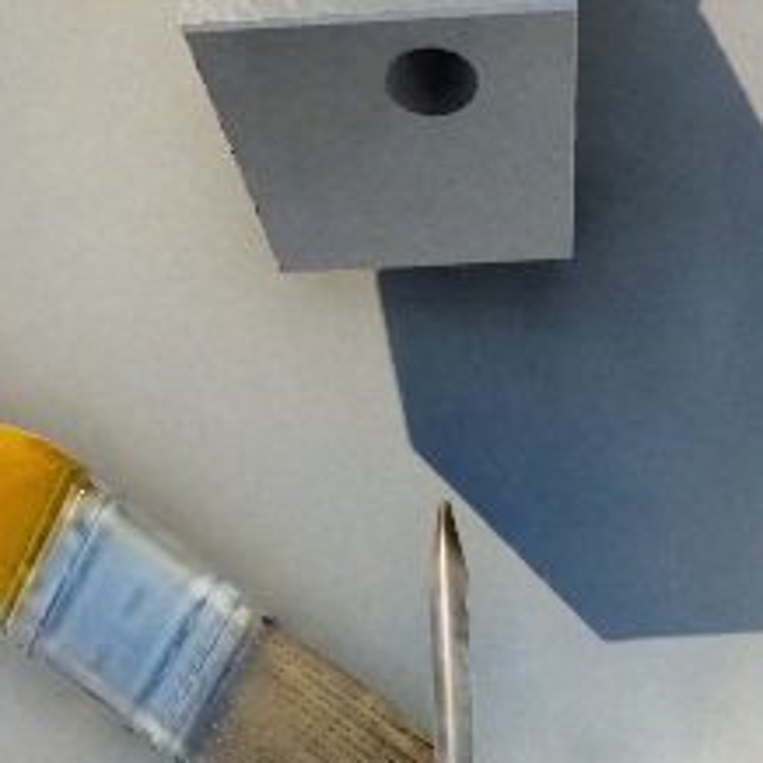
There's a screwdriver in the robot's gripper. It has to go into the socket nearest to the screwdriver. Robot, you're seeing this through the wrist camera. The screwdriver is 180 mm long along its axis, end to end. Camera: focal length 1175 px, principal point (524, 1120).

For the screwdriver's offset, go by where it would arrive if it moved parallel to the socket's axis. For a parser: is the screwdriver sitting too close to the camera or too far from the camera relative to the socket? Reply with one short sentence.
It is too far from the camera.
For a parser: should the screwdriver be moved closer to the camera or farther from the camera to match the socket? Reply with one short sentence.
It should be moved closer to the camera.
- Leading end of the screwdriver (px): (444, 501)
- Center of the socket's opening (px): (431, 83)
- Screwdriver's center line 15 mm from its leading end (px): (450, 648)
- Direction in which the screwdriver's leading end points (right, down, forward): [-0.03, -0.99, -0.17]
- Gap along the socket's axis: 36.5 mm
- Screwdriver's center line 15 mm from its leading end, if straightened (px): (451, 647)
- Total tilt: 1°
